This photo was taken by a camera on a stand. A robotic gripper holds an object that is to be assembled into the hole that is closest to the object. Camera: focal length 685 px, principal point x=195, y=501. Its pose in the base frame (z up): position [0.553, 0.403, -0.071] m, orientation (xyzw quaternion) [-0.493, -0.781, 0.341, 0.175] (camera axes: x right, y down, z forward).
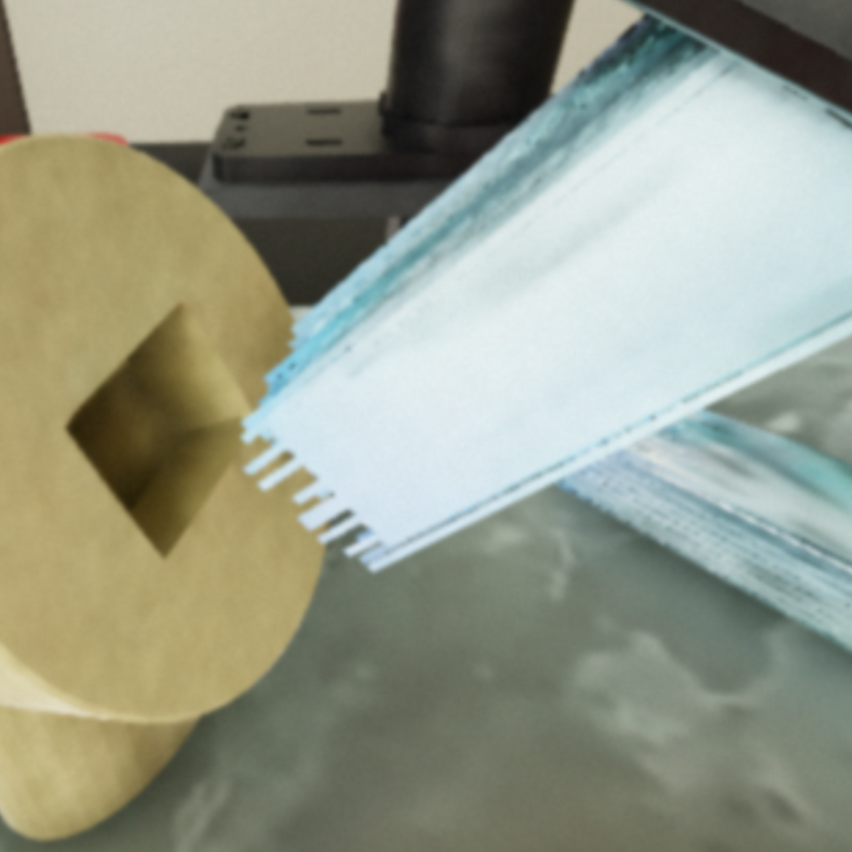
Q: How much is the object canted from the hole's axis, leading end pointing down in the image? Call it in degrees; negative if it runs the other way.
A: +19
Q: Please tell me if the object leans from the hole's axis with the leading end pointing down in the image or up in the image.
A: down
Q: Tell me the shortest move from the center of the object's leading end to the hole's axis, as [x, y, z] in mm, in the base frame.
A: [-3.6, -2.4, 3.8]
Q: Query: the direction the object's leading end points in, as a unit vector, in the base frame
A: [0.15, -0.64, -0.75]
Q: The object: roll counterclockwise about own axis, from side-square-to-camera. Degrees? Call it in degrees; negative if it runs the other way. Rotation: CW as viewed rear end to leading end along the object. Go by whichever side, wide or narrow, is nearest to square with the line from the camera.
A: +19
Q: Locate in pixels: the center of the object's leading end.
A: x=322, y=437
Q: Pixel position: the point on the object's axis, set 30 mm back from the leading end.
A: x=632, y=218
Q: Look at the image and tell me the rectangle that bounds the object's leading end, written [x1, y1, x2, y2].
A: [245, 326, 391, 564]
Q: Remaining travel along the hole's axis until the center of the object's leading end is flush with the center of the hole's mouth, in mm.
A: 20 mm
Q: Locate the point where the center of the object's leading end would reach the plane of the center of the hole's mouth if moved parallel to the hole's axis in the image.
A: x=181, y=470
